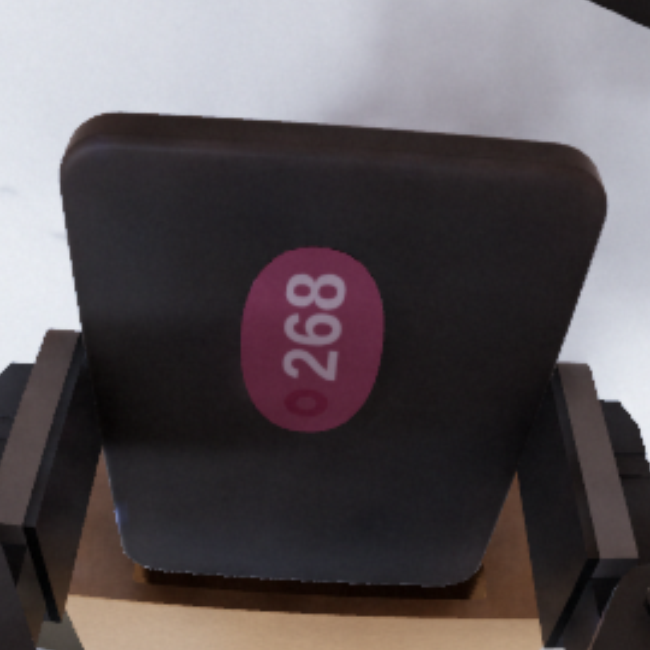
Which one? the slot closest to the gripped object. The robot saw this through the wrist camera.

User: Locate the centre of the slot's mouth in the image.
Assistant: (310, 575)
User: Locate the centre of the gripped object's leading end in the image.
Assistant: (301, 568)
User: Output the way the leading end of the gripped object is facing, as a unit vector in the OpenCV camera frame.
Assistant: [-0.08, 0.74, 0.67]
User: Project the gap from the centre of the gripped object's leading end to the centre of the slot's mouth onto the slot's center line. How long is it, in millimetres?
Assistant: 2.0 mm
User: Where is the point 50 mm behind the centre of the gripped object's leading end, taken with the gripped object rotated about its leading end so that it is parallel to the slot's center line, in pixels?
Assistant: (311, 415)
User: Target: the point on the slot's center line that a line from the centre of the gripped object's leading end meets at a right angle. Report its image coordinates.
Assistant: (311, 571)
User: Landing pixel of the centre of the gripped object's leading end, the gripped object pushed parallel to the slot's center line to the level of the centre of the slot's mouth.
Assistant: (300, 572)
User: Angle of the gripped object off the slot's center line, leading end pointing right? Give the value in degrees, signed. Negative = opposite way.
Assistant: 0
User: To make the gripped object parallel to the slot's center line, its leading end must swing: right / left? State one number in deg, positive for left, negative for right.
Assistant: 0
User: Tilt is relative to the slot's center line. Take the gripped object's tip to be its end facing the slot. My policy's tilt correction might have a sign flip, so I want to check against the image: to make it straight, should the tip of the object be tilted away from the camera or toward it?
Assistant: The tip should be tilted away from the camera.
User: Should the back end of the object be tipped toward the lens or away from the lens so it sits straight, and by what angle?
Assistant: Toward the lens, 3°
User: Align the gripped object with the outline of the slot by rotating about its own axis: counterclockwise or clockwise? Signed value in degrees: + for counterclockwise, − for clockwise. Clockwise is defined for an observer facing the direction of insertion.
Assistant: 0
